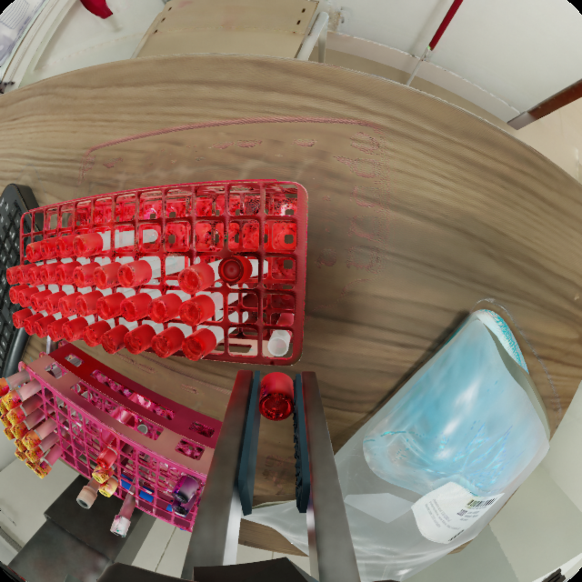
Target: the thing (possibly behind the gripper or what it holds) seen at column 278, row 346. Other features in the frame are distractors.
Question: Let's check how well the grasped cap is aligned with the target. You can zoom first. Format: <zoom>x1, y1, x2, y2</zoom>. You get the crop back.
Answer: <zoom>210, 310, 330, 430</zoom>
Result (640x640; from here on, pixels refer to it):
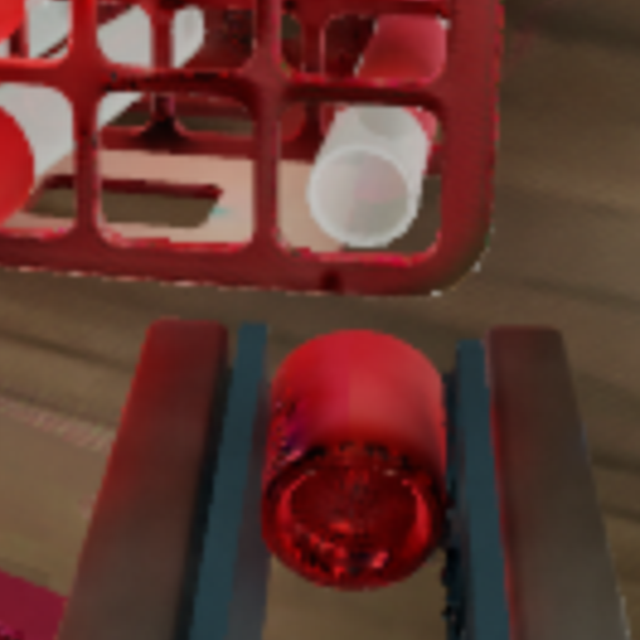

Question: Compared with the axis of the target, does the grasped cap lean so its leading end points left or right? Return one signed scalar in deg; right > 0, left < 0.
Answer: -6

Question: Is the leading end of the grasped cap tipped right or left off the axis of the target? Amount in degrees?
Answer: left, 6 degrees

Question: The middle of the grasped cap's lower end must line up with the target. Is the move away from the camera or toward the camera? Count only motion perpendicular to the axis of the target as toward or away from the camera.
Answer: toward

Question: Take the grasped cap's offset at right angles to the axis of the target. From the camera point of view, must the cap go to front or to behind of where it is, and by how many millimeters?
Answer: To front, 6.0 mm
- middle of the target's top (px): (362, 196)
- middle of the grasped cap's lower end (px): (357, 403)
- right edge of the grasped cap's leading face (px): (443, 419)
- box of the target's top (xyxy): [305, 142, 419, 249]
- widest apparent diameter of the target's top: 114 px
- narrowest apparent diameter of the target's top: 104 px
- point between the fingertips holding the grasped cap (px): (355, 428)
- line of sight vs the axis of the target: 21 degrees
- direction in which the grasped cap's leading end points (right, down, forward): [-0.02, -0.24, 0.97]
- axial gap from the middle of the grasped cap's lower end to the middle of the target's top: 30.9 mm
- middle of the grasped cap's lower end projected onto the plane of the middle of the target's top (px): (389, 260)
